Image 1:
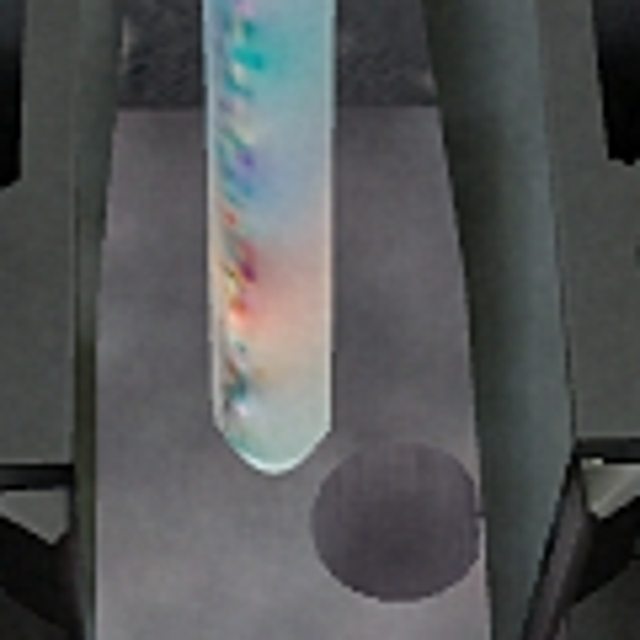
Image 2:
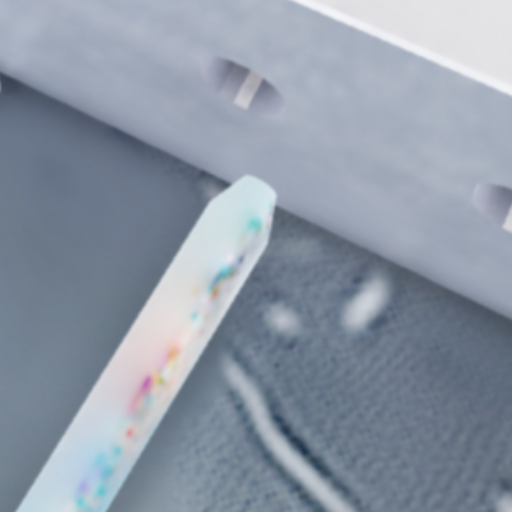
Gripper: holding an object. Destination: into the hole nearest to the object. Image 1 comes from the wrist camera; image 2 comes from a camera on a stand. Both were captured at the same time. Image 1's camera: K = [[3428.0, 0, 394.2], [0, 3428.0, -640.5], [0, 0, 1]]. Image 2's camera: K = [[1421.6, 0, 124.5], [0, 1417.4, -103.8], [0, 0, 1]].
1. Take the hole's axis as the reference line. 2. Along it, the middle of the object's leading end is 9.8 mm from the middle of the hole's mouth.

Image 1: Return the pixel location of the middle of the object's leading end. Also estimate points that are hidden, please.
(275, 441)
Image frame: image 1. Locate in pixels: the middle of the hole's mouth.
(399, 520)
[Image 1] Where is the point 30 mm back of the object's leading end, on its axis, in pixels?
(272, 162)
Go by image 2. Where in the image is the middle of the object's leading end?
(259, 187)
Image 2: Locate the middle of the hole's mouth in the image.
(239, 85)
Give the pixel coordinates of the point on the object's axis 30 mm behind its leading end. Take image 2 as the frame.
(105, 438)
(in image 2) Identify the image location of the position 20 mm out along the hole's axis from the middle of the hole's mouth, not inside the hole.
(154, 242)
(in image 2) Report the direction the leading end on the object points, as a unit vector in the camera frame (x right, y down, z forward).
[0.53, -0.71, 0.46]
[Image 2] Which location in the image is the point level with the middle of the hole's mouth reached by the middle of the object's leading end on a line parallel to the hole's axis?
(298, 111)
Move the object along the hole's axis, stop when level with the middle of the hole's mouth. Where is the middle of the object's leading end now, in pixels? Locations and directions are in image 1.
(285, 527)
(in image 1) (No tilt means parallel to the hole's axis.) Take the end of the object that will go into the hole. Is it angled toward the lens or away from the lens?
Away from the lens
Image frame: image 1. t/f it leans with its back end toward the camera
true
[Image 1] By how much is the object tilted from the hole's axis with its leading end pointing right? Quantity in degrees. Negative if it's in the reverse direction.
-3
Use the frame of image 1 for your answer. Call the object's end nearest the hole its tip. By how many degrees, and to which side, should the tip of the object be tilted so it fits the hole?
3° to the right
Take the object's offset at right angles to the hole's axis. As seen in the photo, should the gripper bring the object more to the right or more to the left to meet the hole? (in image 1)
It should bring it more to the right.
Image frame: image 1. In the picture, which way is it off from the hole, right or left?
left
